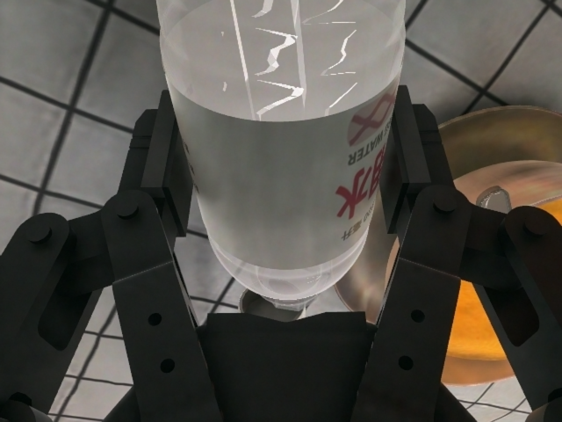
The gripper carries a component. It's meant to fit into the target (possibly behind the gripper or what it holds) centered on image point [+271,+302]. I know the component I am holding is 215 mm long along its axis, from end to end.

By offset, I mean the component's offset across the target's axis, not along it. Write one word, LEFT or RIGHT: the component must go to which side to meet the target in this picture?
LEFT
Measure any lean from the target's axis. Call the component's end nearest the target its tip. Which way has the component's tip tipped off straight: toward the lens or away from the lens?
Away from the lens, by 12.6°.
